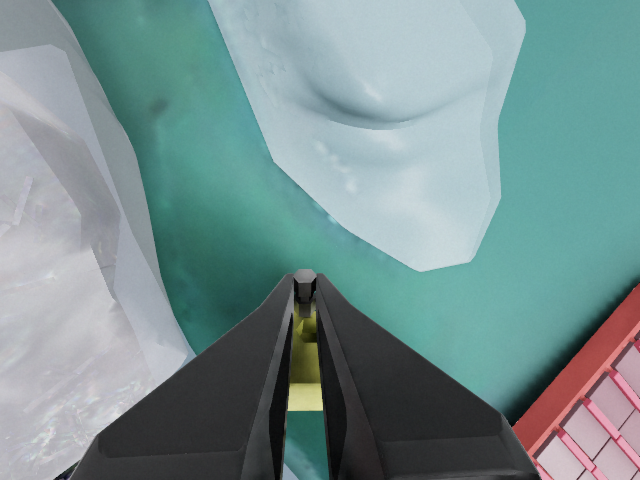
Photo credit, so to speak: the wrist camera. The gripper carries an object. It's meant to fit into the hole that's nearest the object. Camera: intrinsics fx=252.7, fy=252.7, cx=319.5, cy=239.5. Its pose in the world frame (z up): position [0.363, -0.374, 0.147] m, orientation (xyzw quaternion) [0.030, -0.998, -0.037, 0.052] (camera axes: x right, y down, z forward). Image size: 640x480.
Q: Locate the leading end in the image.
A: (304, 310)
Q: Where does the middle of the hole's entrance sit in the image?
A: (311, 330)
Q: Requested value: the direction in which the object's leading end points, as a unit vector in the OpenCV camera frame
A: [-0.04, 0.86, 0.51]
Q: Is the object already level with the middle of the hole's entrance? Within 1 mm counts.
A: no
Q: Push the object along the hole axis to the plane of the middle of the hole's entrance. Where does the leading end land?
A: (303, 317)
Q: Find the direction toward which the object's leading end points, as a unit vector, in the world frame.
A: [-0.07, 0.89, -0.44]
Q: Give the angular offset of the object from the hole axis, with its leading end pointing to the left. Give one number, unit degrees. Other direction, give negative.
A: -5
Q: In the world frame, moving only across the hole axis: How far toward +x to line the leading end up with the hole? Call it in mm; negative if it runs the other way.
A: -3.3
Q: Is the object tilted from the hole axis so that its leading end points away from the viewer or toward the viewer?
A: toward
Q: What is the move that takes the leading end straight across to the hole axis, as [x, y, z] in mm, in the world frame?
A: [-3.3, 3.7, 5.3]
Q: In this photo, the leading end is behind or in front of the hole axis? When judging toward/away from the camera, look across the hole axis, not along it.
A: behind
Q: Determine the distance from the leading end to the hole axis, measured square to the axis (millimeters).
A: 7.2
